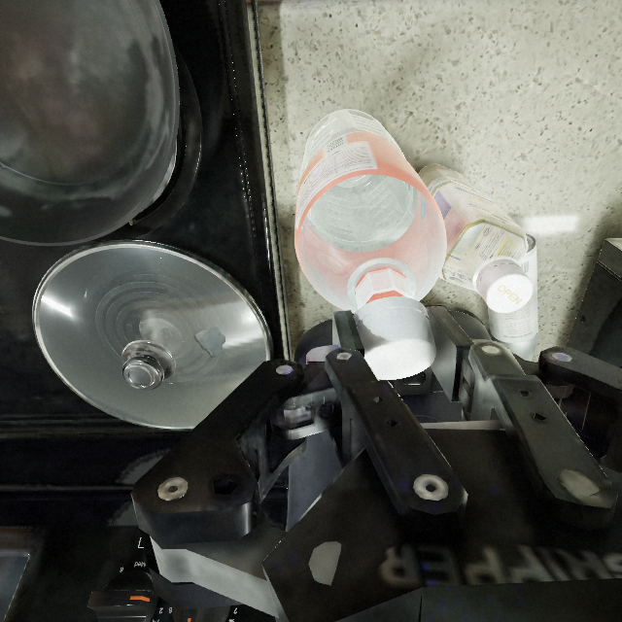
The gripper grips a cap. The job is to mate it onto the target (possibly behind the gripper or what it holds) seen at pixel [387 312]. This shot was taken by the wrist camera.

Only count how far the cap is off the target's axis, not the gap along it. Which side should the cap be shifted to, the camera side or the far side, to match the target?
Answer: The far side, 3 mm.

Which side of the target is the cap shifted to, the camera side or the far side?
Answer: The camera side, 3 mm.

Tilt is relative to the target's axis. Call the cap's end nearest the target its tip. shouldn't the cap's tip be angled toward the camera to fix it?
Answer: no
